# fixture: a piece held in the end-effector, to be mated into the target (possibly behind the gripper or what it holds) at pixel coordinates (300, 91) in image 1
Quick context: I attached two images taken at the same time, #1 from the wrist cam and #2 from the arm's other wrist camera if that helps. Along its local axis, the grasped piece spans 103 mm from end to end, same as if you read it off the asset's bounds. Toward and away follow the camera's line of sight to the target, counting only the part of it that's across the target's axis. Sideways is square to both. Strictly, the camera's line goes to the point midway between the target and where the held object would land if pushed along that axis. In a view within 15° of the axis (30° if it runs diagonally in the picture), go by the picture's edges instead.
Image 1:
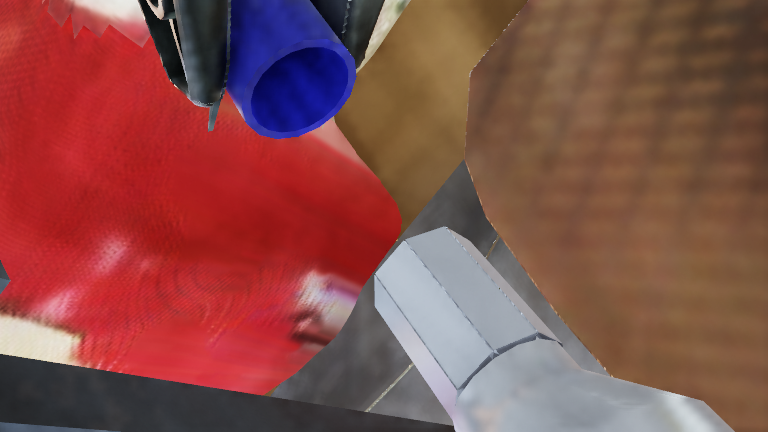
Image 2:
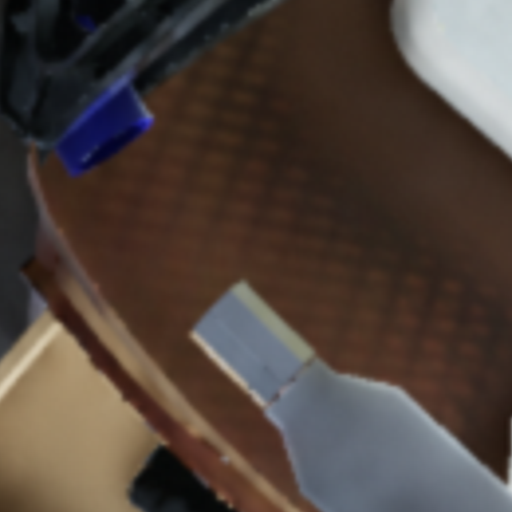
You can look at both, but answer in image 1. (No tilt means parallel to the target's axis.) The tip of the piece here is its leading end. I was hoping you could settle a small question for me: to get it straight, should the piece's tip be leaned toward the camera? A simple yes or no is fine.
Yes
